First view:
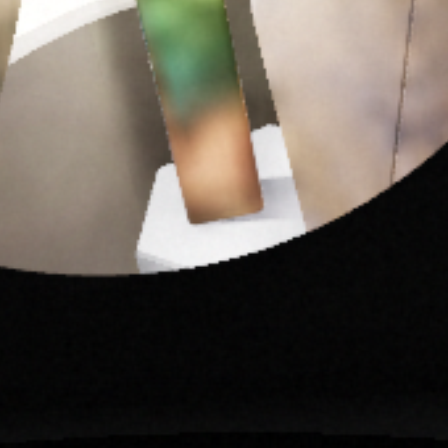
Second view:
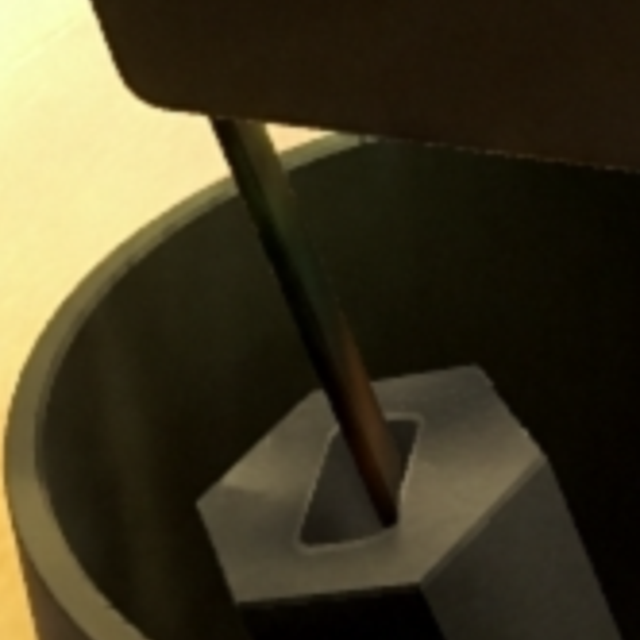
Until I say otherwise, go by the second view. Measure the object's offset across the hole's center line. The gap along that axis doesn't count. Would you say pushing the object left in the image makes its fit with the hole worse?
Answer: No

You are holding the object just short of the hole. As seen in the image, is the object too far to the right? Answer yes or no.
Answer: Yes

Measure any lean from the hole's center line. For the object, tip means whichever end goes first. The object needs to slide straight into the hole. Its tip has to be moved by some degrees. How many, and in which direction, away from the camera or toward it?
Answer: 2 degrees, toward the camera.

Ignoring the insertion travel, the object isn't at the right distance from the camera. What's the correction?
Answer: Move it farther from the camera.

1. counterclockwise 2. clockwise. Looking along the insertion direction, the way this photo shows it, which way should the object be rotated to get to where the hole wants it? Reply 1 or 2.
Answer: 2

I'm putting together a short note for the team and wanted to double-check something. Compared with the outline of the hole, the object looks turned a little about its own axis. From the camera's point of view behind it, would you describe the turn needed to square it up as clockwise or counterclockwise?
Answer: Clockwise

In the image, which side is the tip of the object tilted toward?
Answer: Left

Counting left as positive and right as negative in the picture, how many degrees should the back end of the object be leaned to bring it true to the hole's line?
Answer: 3°
